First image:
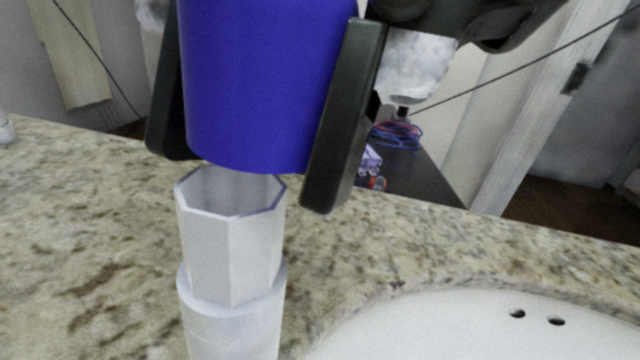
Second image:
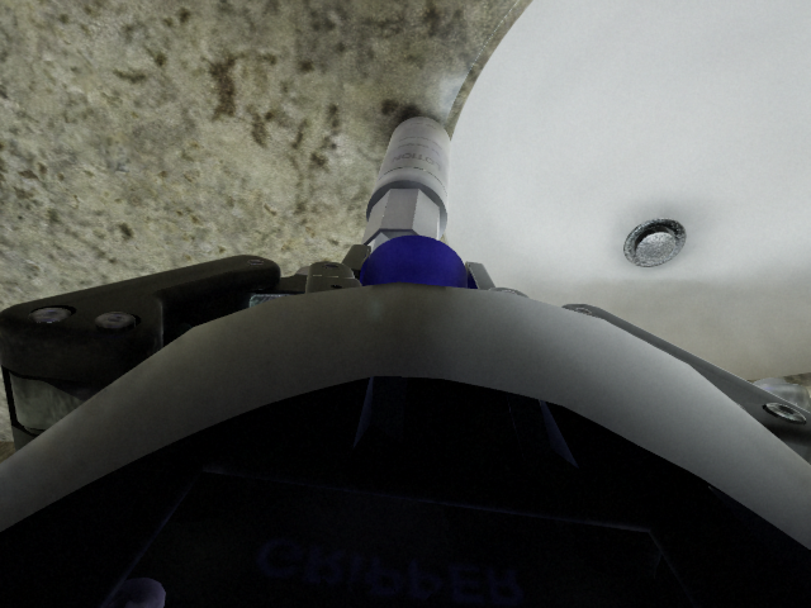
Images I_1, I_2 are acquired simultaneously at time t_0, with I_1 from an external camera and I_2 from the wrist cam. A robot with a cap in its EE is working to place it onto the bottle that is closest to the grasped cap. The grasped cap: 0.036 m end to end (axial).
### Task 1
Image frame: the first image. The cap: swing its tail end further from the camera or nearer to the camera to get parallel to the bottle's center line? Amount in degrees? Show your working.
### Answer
If it were straight, the cap would be seen about 67° from end-on
It's seen about 67° from end-on
Its tail end leans 67 - 67 = 0°
Final answer: 0 deg

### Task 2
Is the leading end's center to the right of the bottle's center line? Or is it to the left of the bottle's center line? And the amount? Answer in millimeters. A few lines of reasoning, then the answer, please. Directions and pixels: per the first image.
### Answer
Leading end at [264, 139], bottle at [232, 185]
Gap along the axis ≈ 14.8 mm
Pushed straight on, it lands at [262, 187]
Its miss has a component of 29.6 px to the right
Scale that way ≈ 3.7 px/mm
Offset = 29.6 / 3.7 = 8.0 mm
Final answer: Right, 8.0 mm

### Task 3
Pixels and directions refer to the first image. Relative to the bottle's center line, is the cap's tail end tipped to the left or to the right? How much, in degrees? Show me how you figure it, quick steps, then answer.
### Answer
Leading end at [264, 139]
30 mm back along its center line: [273, 1]
If it were straight, that would be at [271, 1]
The difference has a component of 1.6 px to the right
At about 5.07 px/mm, that's 1.6 / 5.07 = 0.3 mm
Its tail end leans asin(0.3 / 30) = 1° that way, so its leading end points to the left
Final answer: Right, 1 deg
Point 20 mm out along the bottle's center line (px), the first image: [231, 115]
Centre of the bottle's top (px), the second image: [398, 262]
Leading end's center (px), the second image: [415, 280]
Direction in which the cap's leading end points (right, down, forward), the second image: [0.08, -0.63, 0.77]
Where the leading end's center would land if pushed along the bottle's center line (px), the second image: [418, 256]
